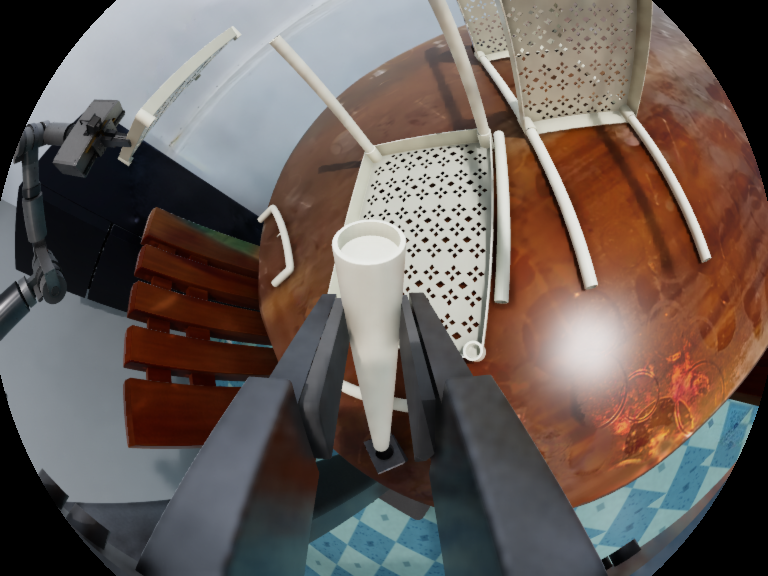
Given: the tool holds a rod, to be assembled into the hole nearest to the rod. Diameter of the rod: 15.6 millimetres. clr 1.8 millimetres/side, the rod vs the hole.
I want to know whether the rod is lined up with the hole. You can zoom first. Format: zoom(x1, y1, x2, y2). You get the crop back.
zoom(340, 400, 440, 500)
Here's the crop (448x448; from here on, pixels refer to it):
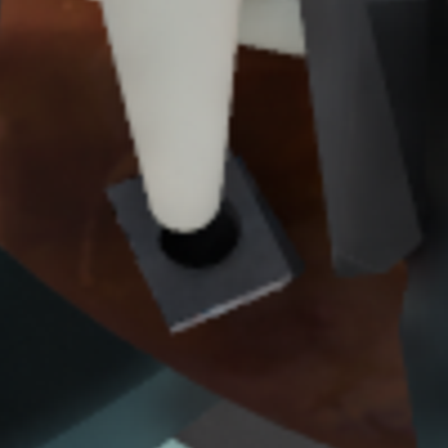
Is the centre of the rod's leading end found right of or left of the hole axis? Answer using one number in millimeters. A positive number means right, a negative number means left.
-2.7
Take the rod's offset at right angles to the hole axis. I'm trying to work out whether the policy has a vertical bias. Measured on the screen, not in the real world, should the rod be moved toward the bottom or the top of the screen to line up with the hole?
Bottom
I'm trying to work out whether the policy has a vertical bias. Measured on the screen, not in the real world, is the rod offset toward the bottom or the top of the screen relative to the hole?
Top
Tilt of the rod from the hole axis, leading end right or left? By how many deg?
1° left
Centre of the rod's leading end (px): [184, 198]
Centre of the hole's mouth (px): [197, 227]
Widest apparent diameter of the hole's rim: 86 px
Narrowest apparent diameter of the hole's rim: 80 px
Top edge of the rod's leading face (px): [184, 164]
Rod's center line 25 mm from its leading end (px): [183, 179]
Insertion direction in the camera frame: [0.01, 0.66, 0.75]
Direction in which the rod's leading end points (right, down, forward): [0.00, 0.67, 0.74]
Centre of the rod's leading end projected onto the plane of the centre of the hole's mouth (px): [185, 201]
